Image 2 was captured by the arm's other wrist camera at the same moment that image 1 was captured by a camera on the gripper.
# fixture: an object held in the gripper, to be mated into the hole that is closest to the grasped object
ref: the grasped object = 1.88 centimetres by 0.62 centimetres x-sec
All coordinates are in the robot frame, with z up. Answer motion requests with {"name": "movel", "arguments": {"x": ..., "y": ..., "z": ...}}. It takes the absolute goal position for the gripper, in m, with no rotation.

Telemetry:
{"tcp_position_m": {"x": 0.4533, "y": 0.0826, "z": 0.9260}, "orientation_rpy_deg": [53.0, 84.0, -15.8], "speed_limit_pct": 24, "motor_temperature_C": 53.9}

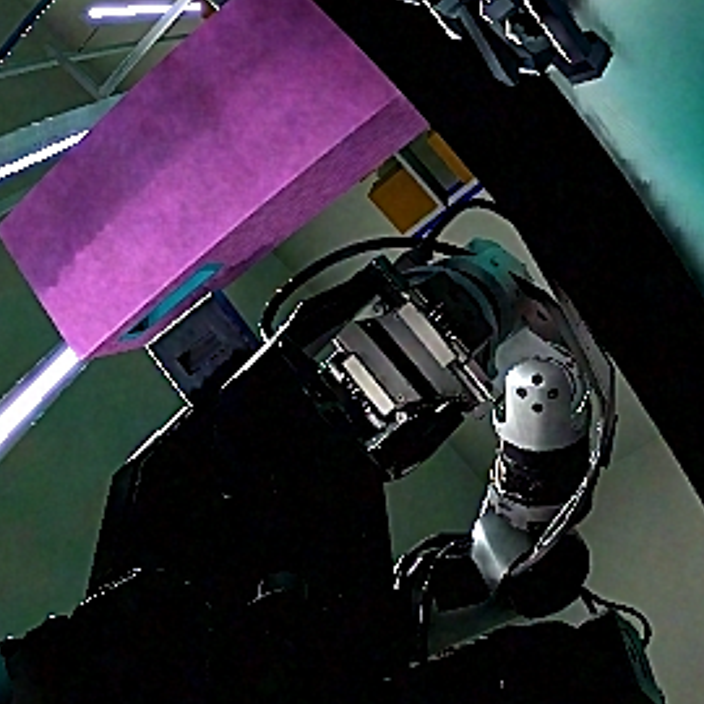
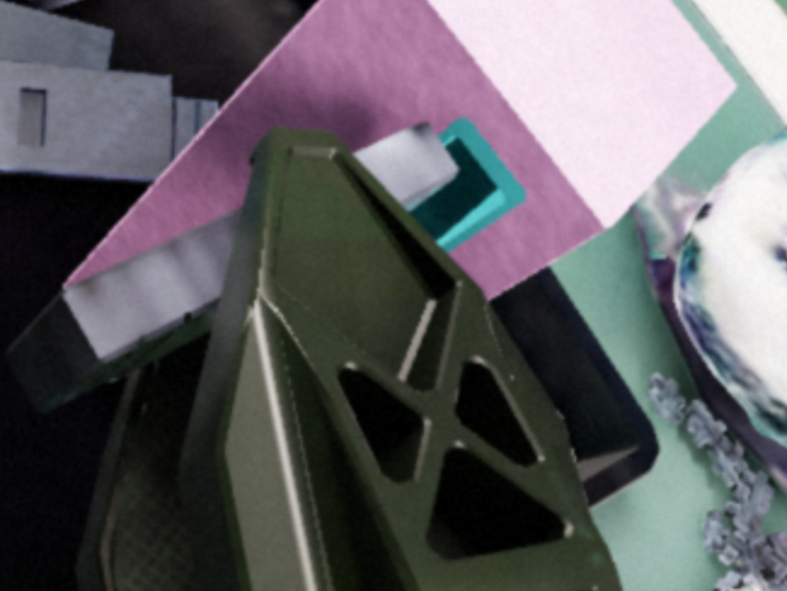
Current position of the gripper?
{"x": 0.4533, "y": 0.0826, "z": 0.9260}
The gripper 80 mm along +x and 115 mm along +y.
{"name": "movel", "arguments": {"x": 0.5333, "y": 0.1976, "z": 0.9260}}
